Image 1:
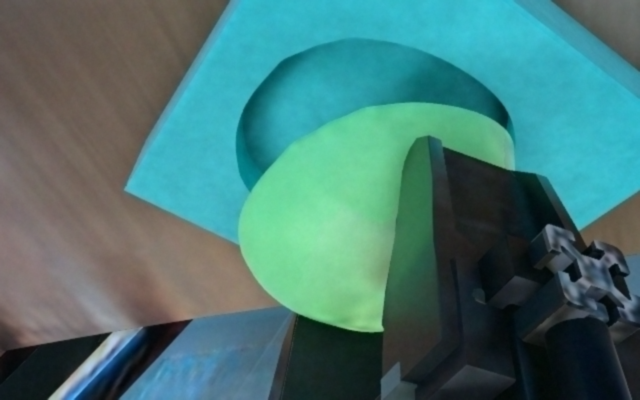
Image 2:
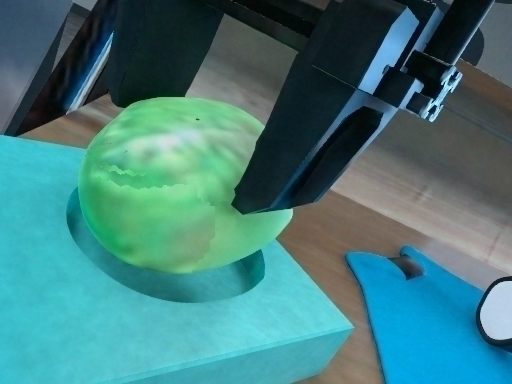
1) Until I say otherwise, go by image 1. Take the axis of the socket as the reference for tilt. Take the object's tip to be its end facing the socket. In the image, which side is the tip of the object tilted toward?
Left

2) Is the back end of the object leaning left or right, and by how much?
Right, 20°

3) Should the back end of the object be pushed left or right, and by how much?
Left, 20°

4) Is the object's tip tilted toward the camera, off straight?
Yes.

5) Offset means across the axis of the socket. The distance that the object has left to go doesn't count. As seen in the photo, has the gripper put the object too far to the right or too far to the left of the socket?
It has put it too far to the right.

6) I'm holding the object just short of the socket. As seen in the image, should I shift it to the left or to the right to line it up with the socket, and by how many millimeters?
To the left, 1 mm

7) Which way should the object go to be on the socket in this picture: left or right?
left
